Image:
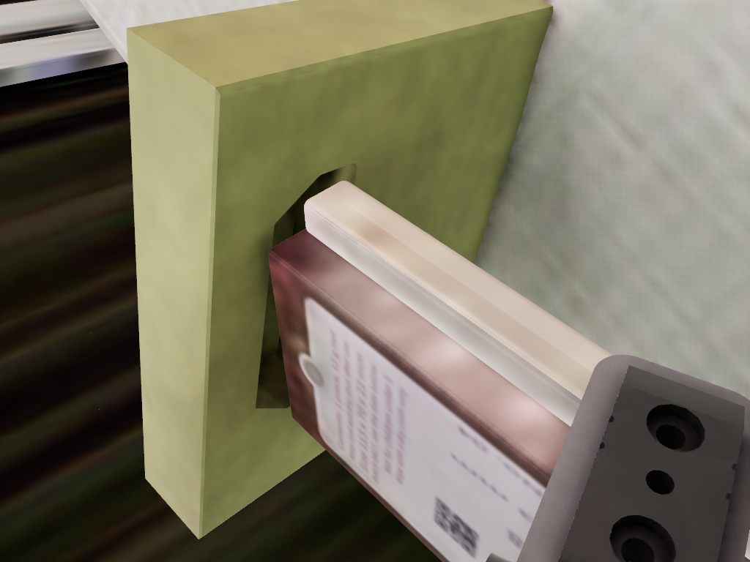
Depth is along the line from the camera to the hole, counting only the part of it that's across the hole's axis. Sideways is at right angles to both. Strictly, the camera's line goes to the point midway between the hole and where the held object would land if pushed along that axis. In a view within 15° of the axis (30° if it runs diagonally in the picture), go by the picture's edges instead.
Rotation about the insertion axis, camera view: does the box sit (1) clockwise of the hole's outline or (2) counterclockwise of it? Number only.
2
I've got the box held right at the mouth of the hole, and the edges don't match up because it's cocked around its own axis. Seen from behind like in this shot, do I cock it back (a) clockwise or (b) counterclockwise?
a
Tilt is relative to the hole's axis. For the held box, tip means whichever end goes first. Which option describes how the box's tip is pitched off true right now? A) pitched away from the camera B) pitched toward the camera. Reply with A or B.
A
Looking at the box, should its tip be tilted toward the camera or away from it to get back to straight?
toward
